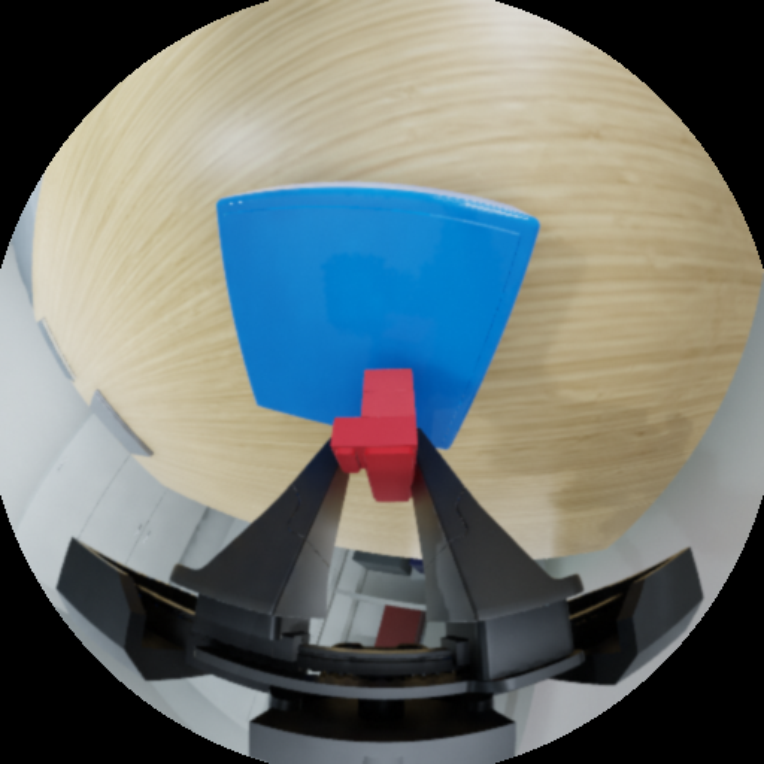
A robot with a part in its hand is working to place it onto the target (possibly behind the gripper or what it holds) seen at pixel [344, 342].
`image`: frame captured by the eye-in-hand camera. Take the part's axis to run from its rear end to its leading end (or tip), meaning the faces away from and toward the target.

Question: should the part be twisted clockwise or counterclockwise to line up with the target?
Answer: clockwise

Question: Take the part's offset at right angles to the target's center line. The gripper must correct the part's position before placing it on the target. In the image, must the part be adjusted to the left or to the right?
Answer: To the left

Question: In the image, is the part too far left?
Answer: No

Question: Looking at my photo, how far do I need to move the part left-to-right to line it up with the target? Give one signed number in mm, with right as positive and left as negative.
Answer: -26.5 mm

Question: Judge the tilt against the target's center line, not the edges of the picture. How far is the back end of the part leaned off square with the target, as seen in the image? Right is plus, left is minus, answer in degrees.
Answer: 14°

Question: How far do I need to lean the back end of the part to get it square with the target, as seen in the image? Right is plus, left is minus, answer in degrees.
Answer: -14°

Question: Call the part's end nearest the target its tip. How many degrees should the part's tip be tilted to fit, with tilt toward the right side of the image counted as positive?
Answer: 14°

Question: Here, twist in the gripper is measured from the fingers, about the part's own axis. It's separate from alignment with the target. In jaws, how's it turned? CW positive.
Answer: -4°

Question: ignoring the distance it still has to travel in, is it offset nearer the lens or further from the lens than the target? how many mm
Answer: further from the lens, 17.8 mm

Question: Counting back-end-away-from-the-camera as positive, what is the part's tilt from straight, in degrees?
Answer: 3 degrees

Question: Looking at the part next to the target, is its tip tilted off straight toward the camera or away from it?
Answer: Its tip is tilted off toward the camera.
